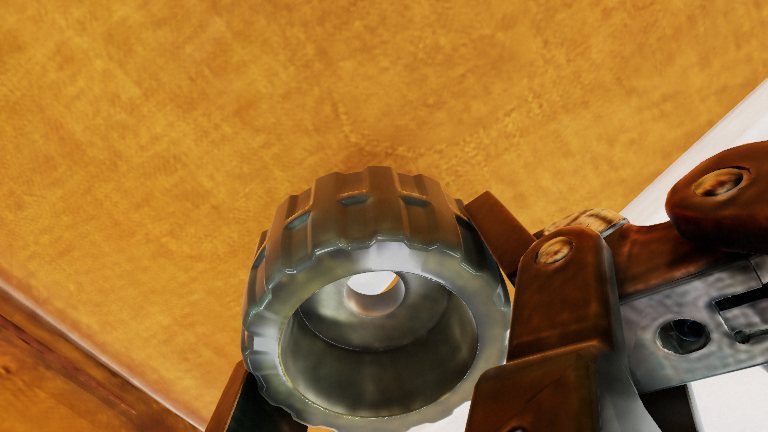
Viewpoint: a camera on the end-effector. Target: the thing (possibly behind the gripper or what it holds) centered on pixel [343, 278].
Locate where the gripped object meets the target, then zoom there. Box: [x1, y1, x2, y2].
[210, 120, 520, 430]
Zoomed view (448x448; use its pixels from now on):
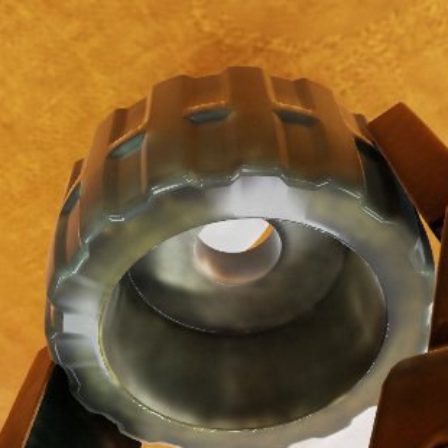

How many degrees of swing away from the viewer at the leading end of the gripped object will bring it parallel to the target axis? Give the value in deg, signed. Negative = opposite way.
+1

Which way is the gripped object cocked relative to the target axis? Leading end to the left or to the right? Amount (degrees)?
1° left

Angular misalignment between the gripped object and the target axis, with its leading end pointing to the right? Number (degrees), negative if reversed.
-1

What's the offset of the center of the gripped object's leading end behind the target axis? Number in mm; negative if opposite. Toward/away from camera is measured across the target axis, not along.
-3.0

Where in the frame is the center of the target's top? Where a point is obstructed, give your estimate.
[192, 229]

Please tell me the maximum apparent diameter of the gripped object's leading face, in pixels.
332

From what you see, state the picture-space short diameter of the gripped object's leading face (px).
271

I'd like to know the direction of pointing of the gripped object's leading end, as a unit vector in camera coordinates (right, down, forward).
[-0.08, -0.48, 0.87]

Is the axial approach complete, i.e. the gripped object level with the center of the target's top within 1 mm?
Yes

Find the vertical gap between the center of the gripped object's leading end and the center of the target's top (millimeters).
0.8

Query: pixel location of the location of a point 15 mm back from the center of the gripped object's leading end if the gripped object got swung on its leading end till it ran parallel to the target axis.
[238, 268]

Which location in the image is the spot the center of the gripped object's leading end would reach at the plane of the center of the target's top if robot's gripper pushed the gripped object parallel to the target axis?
[234, 214]
